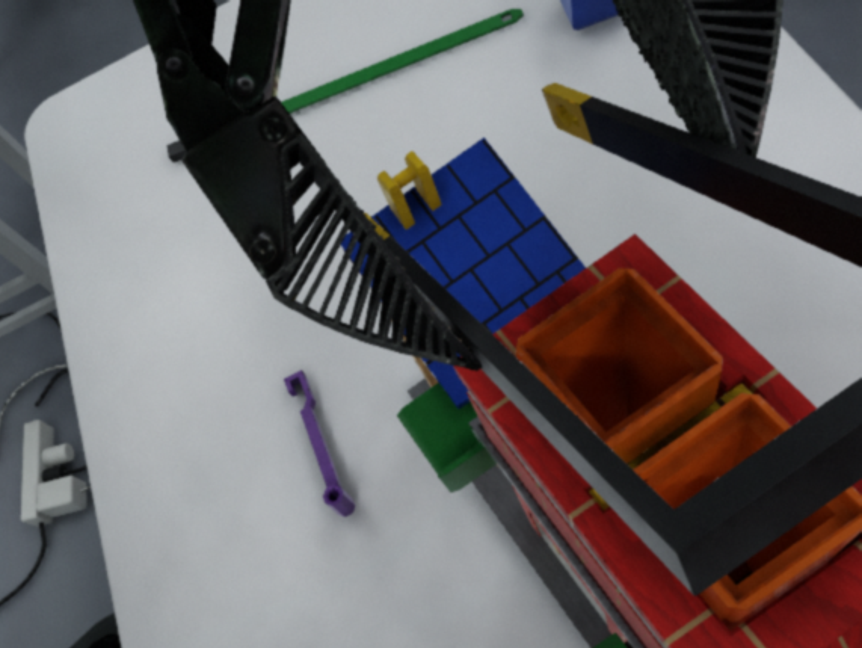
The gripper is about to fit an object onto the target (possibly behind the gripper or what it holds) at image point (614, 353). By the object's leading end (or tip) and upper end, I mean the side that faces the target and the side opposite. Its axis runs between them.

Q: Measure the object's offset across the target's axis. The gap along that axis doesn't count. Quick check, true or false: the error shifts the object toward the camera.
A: False
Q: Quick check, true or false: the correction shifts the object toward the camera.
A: True
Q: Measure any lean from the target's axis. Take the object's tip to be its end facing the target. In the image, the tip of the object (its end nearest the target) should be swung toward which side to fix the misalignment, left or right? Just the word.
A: left
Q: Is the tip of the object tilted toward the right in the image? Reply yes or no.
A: yes
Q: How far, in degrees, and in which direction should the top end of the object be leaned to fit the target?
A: 13° to the right
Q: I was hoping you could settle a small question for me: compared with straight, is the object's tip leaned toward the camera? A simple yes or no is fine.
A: Yes
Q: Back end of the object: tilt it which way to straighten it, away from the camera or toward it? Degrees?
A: Toward the camera, 21°
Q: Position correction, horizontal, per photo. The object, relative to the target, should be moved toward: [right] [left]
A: Right
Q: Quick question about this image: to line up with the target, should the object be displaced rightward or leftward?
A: It should be displaced rightward.
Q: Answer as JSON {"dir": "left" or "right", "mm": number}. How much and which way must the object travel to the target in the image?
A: {"dir": "right", "mm": 1}
